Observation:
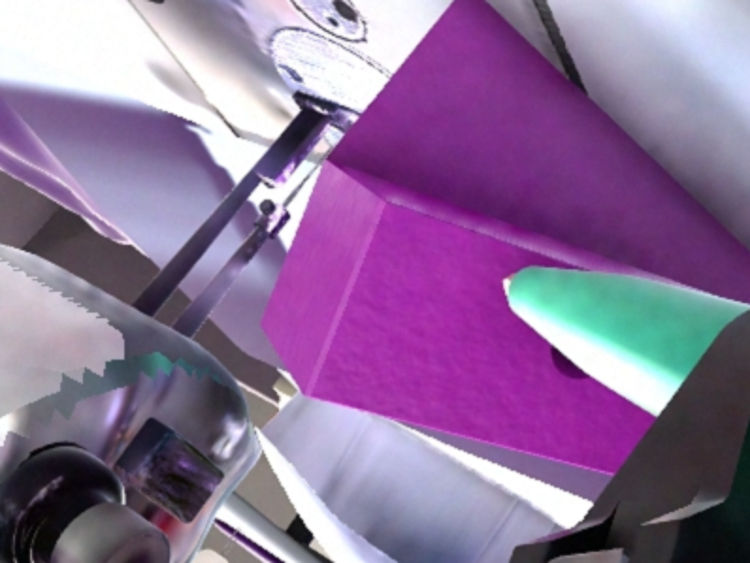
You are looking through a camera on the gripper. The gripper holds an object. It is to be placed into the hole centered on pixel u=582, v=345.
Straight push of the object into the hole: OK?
No. Swing the object's back end 4 deg left and 4 deg down in the image, pivoting on its leading end. Move the object 14.5 mm right and 13.4 mm down in the image. Then slide it straight in.
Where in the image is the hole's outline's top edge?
(582, 312)
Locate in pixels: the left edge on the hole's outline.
(550, 350)
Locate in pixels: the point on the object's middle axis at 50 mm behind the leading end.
(674, 352)
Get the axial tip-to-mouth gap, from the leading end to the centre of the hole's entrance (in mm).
2.3 mm
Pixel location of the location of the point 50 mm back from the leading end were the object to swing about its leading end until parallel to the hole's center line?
(651, 383)
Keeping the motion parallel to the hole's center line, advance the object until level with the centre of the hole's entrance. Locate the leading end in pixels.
(500, 278)
